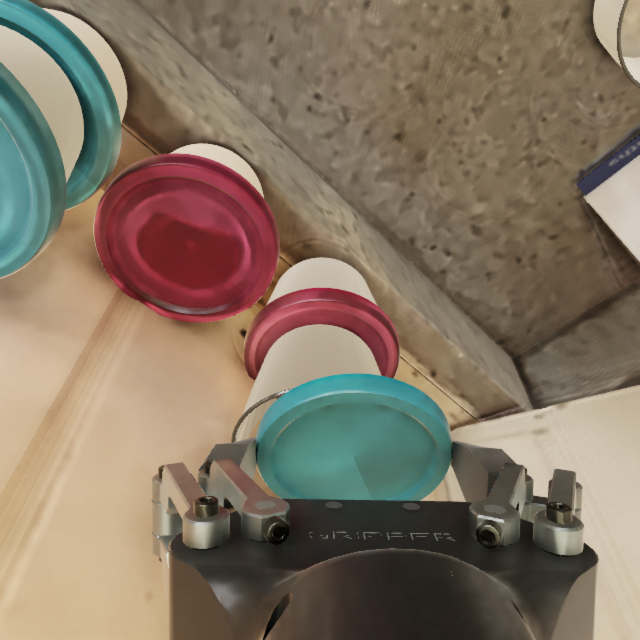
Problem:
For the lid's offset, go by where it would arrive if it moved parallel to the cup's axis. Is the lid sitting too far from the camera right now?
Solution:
No
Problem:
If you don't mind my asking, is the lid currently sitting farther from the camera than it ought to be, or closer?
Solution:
closer
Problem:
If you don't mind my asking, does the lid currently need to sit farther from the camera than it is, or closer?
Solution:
farther
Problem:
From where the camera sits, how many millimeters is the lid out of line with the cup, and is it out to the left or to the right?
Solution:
14.5 mm, to the right
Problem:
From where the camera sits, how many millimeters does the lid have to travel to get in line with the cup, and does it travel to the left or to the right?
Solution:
14.5 mm, to the left
